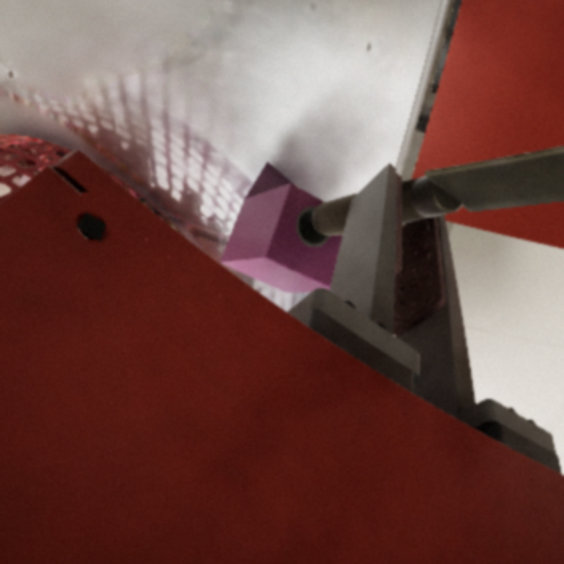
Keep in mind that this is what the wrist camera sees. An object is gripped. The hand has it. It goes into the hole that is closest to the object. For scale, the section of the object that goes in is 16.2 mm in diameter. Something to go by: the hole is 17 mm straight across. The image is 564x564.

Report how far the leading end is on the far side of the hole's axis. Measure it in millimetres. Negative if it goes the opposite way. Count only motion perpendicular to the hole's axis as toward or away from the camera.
0.8

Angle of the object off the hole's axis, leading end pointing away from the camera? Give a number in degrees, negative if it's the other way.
11

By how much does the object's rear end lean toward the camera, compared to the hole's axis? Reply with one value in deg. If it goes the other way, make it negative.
11

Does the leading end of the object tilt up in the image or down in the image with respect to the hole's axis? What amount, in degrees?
0°

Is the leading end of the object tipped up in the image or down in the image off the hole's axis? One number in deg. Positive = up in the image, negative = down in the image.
0
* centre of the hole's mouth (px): [313, 226]
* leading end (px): [325, 219]
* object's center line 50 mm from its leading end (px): [377, 208]
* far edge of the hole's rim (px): [327, 223]
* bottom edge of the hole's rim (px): [317, 243]
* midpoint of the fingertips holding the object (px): [397, 205]
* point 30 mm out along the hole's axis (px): [350, 219]
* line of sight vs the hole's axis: 34°
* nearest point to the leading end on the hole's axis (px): [325, 224]
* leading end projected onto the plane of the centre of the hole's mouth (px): [314, 222]
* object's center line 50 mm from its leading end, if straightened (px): [396, 203]
